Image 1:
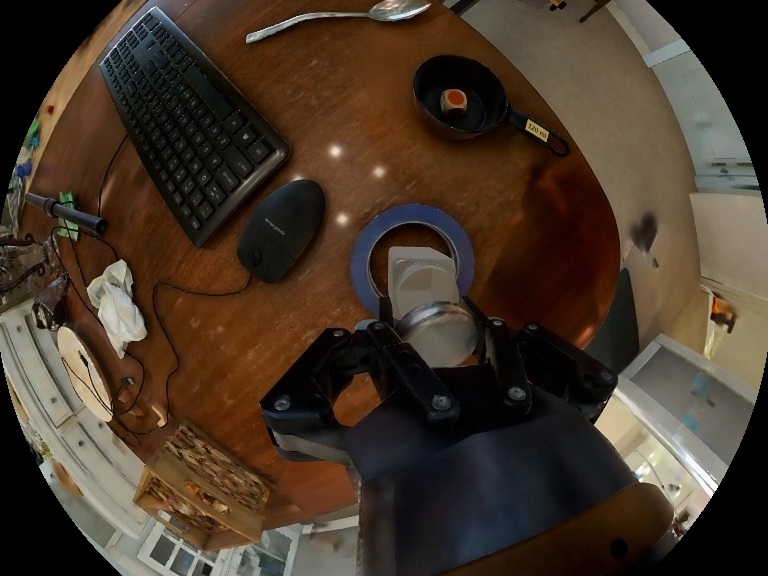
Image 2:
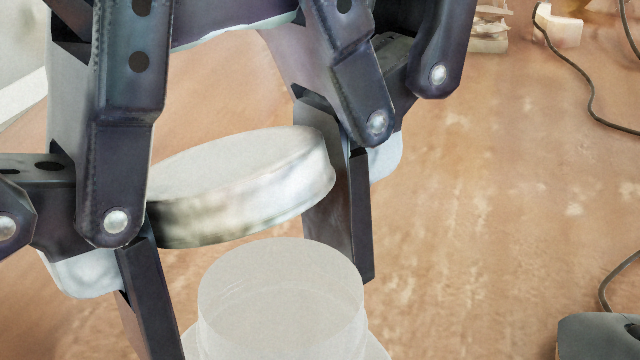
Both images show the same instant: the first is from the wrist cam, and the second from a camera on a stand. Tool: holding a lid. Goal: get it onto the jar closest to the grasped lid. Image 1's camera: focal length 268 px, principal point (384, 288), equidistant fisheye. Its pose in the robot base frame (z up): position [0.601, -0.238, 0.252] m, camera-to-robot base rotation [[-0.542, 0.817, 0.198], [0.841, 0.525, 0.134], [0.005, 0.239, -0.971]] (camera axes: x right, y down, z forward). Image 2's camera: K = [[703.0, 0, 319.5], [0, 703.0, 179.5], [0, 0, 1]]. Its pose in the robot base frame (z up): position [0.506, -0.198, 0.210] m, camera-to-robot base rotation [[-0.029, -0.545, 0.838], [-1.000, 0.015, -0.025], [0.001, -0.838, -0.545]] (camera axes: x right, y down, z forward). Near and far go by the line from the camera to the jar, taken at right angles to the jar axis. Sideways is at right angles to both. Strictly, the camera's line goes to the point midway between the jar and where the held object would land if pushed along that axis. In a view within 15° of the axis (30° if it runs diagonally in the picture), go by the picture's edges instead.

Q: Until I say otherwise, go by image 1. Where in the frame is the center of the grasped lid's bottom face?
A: (434, 333)
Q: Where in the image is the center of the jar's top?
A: (428, 299)
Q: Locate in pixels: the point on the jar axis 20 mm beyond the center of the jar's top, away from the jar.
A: (435, 310)
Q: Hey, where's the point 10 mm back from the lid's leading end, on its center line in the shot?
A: (438, 347)
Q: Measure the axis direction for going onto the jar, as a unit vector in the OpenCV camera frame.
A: [-0.01, -0.24, 0.97]
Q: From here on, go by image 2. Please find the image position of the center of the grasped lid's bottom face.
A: (238, 203)
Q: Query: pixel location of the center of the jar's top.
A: (281, 288)
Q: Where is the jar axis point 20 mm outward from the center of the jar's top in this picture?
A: (278, 213)
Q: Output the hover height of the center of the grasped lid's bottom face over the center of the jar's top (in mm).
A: 14.4 mm
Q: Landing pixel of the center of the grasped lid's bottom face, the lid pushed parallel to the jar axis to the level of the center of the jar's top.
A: (242, 253)
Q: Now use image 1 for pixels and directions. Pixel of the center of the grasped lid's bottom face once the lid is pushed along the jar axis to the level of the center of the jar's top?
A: (429, 324)
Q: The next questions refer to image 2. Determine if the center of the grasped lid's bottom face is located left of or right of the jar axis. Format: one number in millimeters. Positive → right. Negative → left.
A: -8.3
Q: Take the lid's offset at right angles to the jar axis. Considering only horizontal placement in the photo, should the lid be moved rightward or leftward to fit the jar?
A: It should be moved rightward.
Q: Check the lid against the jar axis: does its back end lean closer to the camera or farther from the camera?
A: Farther
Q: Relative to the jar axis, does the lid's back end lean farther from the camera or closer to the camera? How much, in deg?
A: Farther, 16°
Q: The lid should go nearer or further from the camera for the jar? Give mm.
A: Nearer, 12.9 mm.
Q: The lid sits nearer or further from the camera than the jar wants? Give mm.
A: Further, 12.9 mm.
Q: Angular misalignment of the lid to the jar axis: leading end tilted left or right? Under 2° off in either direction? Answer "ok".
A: Right
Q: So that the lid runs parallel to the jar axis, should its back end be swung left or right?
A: Right
